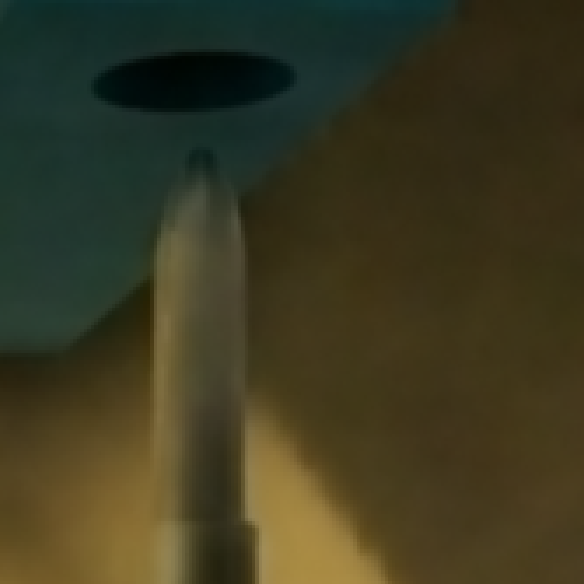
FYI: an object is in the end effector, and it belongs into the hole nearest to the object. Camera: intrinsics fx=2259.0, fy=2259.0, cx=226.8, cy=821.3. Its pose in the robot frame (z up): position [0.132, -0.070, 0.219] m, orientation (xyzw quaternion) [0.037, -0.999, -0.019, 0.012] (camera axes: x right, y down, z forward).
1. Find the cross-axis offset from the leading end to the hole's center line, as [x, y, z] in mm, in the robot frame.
[0.3, 0.0, 4.5]
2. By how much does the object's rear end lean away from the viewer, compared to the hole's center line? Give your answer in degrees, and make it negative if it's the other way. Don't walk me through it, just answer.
4
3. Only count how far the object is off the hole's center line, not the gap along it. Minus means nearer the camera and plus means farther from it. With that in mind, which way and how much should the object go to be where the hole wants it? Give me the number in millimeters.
-4.5 mm
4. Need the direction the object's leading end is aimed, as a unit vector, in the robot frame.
[0.06, -1.00, 0.07]
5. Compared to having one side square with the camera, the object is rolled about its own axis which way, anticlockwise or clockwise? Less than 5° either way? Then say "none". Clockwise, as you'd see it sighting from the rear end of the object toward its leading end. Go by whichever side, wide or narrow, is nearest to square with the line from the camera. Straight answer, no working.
Clockwise
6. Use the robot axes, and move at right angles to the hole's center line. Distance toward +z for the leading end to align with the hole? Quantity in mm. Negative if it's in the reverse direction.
4.5
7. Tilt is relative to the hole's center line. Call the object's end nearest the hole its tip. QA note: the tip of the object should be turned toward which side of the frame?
Left
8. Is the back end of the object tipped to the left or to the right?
left
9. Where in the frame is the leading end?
x=201, y=150
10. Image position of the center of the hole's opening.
x=194, y=83
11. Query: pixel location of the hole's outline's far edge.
x=195, y=111
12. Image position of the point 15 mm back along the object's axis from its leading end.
x=198, y=405
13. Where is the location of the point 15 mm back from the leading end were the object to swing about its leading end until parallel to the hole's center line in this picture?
x=215, y=403
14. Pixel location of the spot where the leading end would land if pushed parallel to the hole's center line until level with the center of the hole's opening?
x=199, y=104
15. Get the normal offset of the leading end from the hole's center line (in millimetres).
4.5
